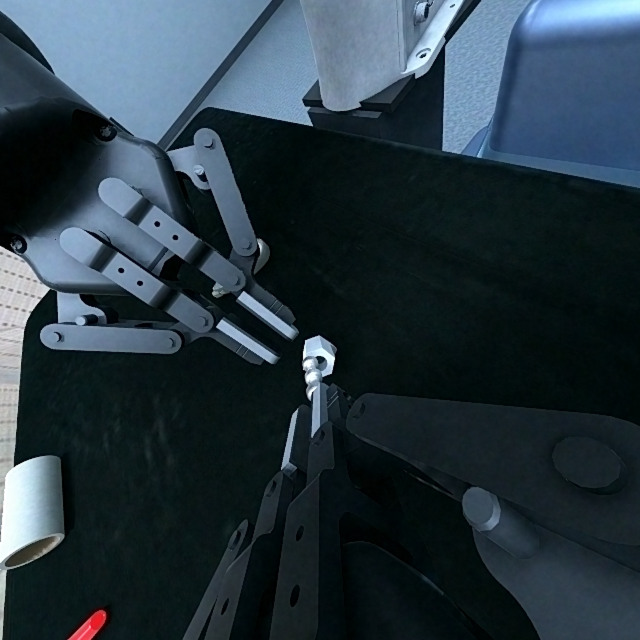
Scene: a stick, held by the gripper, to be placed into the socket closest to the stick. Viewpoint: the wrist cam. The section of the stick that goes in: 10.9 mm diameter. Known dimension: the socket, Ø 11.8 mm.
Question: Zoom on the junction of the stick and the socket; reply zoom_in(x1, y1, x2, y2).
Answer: zoom_in(270, 320, 370, 420)
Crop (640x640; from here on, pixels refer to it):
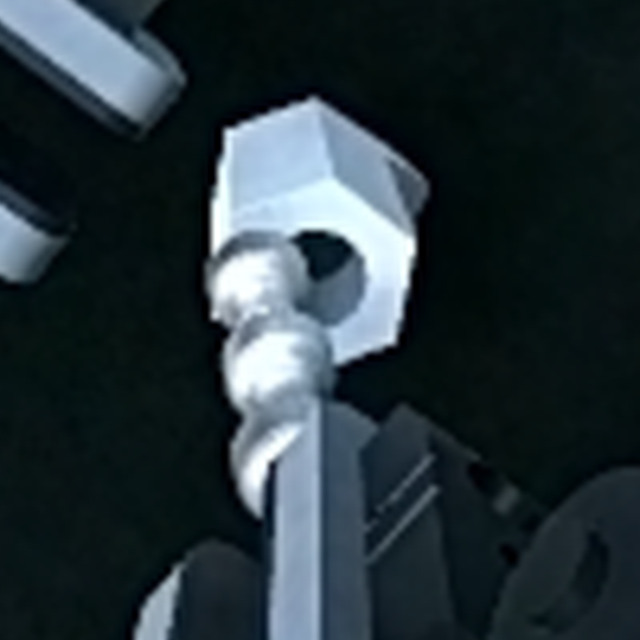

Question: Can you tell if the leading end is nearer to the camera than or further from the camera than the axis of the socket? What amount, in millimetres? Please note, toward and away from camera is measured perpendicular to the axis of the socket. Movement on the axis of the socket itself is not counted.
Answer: Nearer, 2.7 mm

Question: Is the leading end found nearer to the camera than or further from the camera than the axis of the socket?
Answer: Nearer

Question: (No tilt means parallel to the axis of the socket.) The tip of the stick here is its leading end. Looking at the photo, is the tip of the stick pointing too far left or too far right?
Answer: It's pointing too far left.

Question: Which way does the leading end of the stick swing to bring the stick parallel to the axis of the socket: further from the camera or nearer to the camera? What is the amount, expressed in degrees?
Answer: Further, 9°

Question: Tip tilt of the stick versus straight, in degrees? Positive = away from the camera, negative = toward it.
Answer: -9°

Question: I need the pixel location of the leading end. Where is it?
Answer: x=255, y=272

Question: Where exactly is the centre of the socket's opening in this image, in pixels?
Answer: x=314, y=280

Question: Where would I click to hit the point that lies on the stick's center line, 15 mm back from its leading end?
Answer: x=274, y=349

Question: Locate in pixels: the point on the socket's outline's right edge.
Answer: x=367, y=273

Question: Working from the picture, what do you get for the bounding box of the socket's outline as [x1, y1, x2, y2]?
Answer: [261, 229, 368, 330]

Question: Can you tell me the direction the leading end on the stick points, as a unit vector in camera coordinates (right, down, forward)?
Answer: [-0.17, -0.35, 0.92]

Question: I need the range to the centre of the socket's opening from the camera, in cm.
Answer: 17.0 cm

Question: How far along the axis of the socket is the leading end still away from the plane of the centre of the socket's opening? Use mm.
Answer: 2.0 mm

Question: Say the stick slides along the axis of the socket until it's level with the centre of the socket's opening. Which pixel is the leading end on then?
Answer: x=255, y=265

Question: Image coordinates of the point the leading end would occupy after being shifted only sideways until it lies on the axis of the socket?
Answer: x=316, y=287
